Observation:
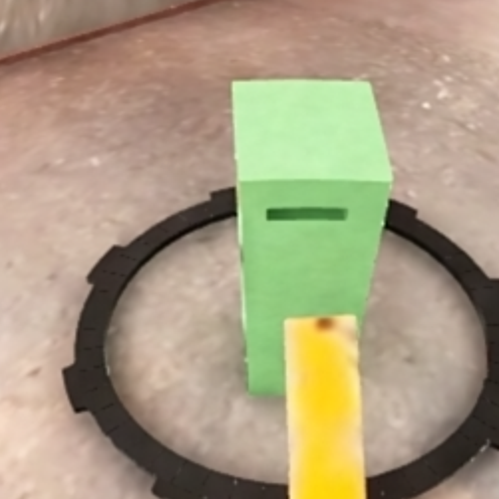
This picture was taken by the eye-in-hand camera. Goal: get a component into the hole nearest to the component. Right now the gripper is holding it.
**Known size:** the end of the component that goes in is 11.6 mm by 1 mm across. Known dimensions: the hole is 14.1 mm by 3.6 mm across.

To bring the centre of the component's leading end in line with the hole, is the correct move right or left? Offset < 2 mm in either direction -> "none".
none
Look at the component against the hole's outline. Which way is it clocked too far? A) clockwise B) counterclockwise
B
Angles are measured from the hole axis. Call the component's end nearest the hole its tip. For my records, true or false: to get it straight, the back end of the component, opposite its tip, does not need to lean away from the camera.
True
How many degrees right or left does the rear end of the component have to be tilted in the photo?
2° right.
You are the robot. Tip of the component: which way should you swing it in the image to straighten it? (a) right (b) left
b
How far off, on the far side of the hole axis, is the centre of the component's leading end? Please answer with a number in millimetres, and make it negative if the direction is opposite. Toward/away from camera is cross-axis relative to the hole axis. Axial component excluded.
2.4
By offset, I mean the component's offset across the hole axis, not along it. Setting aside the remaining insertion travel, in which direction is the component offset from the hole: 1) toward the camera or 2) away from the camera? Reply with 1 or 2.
2
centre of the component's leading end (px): (320, 317)
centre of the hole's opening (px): (307, 213)
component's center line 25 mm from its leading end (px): (327, 447)
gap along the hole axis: 24.2 mm
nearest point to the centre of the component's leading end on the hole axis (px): (318, 309)
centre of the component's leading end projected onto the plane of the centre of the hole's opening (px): (309, 222)
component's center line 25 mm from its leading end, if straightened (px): (332, 441)
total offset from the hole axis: 2.4 mm
